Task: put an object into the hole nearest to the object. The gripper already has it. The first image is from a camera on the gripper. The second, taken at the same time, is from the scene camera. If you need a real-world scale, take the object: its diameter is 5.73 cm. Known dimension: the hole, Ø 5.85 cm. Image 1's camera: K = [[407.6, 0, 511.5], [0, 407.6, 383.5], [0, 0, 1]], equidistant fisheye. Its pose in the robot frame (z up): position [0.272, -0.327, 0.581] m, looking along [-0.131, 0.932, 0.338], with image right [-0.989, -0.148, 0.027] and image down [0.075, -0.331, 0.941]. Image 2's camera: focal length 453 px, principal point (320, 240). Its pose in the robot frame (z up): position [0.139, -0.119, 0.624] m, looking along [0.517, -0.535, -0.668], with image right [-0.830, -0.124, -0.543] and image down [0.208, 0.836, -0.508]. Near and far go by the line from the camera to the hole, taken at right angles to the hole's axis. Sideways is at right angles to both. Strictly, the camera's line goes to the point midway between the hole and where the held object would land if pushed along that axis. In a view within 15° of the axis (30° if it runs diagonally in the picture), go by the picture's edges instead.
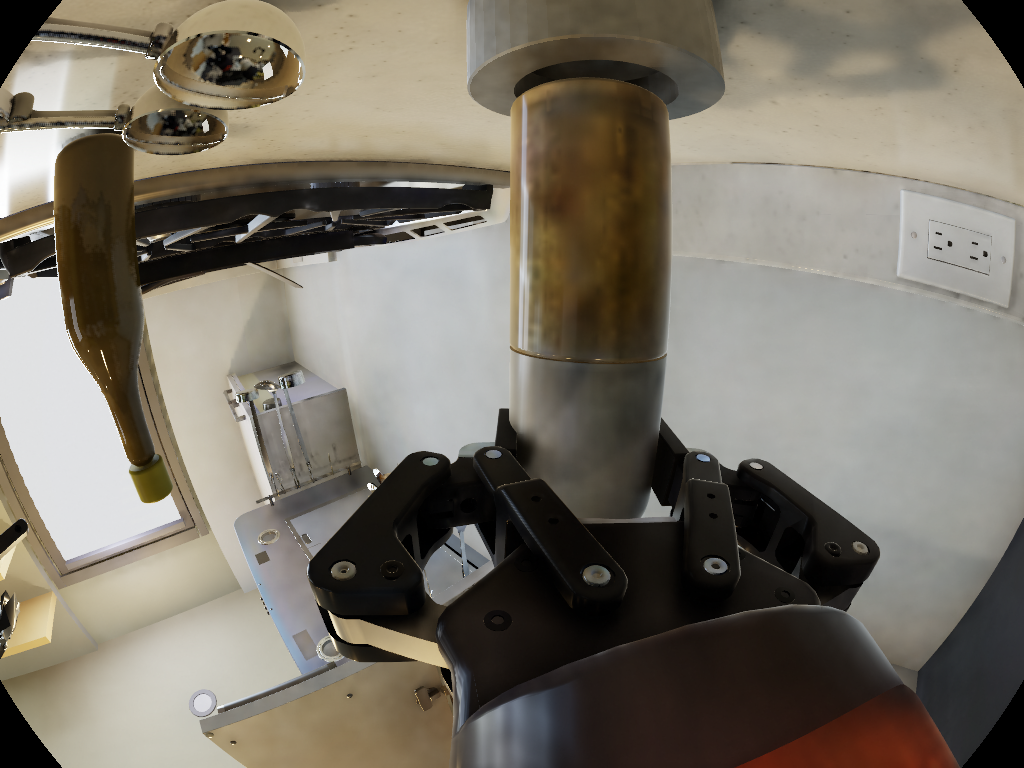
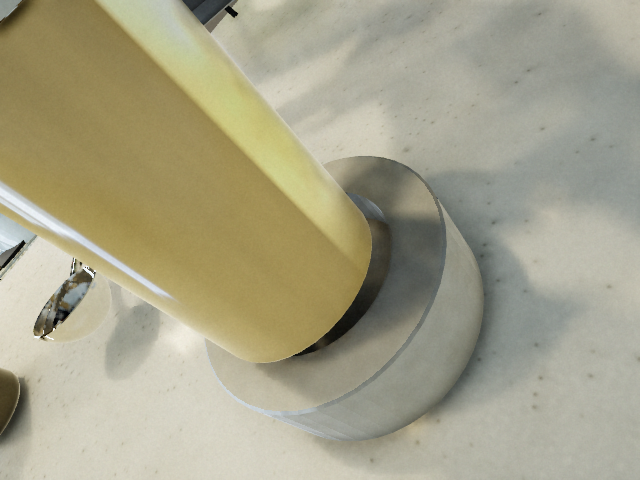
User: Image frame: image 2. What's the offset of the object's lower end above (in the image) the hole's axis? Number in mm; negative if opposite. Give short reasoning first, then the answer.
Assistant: Leading end at (292, 275), hole at (307, 267)
Gap along the axis ≈ 5.6 mm
Pushed straight in, it lands at (302, 283)
Its miss has a component of 16.1 px toward the bottom of the picture
Scale that way ≈ 3.16 px/mm
Offset = 16.1 / 3.16 = 5.1 mm
=> -5.1
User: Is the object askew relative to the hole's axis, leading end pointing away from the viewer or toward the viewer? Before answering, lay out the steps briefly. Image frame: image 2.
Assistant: If it were straight, the object would be seen about 48° from end-on
It's seen about 53° from end-on
Its tail end leans 53 - 48 = 5° away from the viewer, so its leading end points toward the viewer
=> Toward
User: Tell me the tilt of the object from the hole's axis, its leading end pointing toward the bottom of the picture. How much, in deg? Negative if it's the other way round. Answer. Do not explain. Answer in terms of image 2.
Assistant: 2
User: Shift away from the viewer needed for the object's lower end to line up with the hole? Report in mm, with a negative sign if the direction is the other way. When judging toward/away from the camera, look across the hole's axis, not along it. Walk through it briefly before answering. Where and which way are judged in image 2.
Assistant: Image 2: leading end at (292, 275), hole at (307, 267)
Image 1: leading end at (589, 110), hole at (596, 92)
Let g be the gap along the axis, d the offset away from image 2's camera, and s the offset downward in image 2
s ≈ 5.1 mm
In image 2 it looks 2.0 mm out along the axis: 0.73 g + 0.68 d - 0.02 s = 2.0
In image 1 it looks 7.0 mm out along the axis: 0.93 g - 0.31 d + 0.18 s = 7.0
Solving: g = 5.6 mm, d = -2.9 mm
=> 2.9
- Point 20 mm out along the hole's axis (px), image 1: (599, 143)
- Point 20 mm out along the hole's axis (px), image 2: (269, 235)
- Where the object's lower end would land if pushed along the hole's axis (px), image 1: (588, 97)
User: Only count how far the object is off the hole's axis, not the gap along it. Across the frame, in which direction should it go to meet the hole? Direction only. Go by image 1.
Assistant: right
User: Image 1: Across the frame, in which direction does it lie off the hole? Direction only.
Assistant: left
